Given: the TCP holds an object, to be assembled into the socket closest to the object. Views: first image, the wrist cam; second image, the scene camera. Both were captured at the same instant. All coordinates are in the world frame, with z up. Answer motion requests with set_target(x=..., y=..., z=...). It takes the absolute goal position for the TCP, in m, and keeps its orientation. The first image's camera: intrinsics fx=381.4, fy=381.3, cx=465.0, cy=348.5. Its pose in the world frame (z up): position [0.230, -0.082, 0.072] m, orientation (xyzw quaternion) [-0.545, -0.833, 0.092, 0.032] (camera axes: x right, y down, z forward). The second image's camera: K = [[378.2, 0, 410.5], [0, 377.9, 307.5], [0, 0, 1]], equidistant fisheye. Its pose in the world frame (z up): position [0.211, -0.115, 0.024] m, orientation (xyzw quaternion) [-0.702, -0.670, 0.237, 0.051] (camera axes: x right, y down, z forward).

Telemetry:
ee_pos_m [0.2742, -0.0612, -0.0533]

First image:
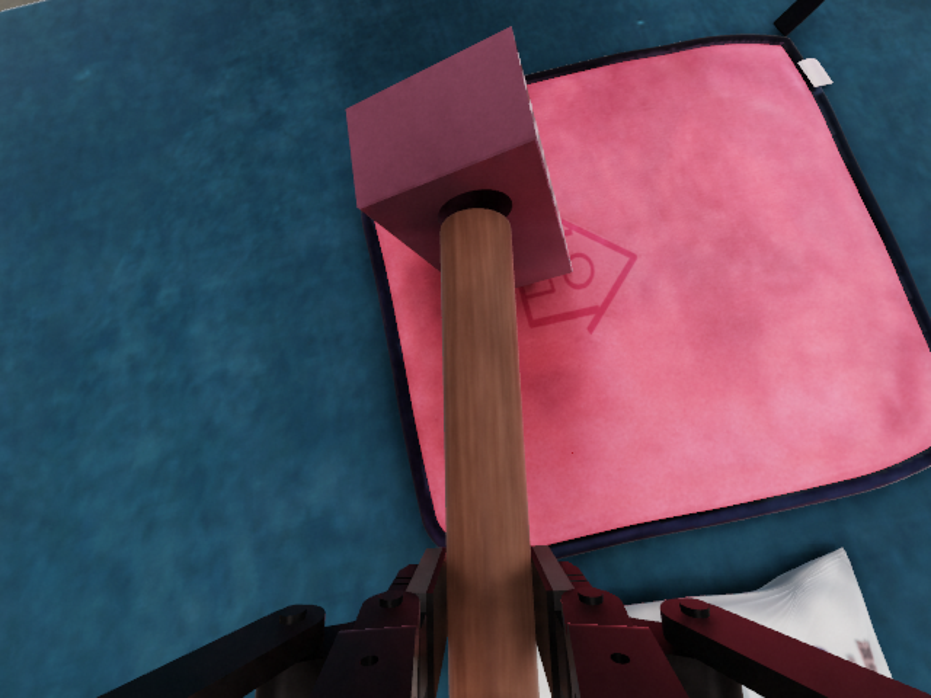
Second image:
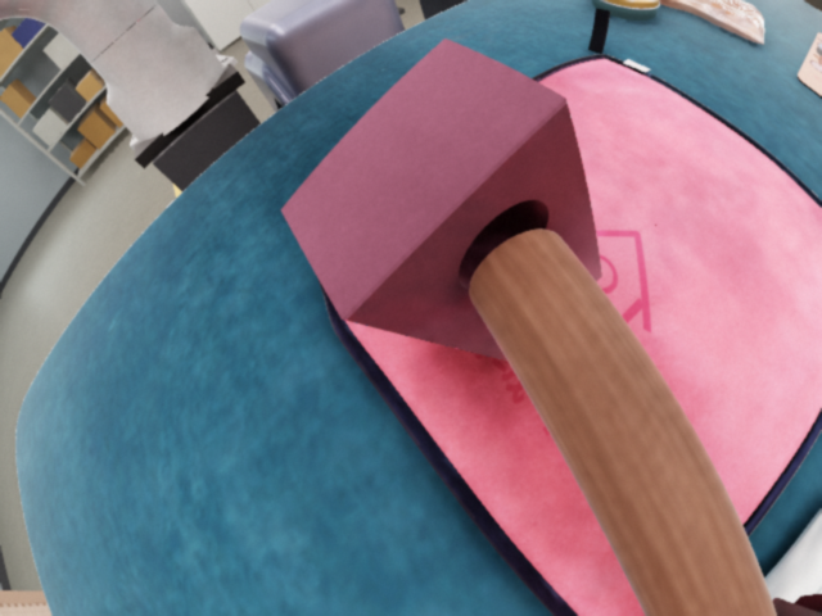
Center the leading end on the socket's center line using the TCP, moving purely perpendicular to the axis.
set_target(x=0.2740, y=-0.0609, z=-0.0497)
